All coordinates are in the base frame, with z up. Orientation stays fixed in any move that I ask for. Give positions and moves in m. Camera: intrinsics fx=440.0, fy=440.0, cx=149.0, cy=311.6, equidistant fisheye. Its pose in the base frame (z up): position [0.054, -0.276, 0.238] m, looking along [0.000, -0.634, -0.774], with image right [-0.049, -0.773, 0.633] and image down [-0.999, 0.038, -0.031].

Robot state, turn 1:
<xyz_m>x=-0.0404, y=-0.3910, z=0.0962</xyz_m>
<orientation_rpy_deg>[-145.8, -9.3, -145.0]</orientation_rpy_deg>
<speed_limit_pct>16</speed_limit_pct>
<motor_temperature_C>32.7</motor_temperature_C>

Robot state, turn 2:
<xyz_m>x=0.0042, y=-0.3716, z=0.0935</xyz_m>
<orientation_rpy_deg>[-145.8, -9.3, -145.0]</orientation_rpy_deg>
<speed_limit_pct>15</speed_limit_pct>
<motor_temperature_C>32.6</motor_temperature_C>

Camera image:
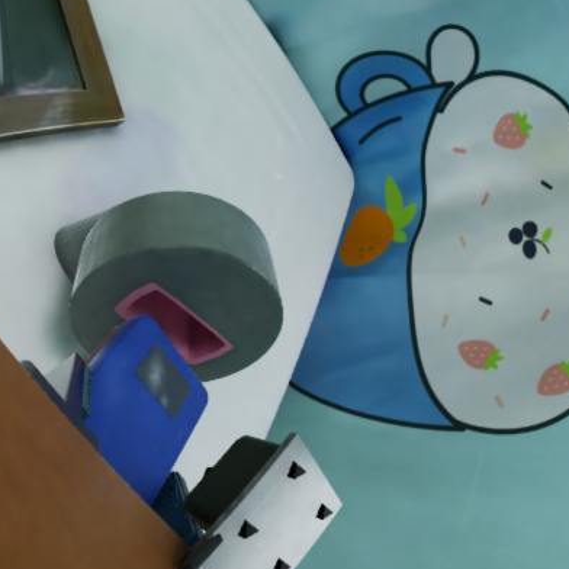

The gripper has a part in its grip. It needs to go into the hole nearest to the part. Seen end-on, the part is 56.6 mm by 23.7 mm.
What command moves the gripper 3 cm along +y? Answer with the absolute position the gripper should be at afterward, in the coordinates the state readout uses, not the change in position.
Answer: x=0.0042, y=-0.3416, z=0.0935
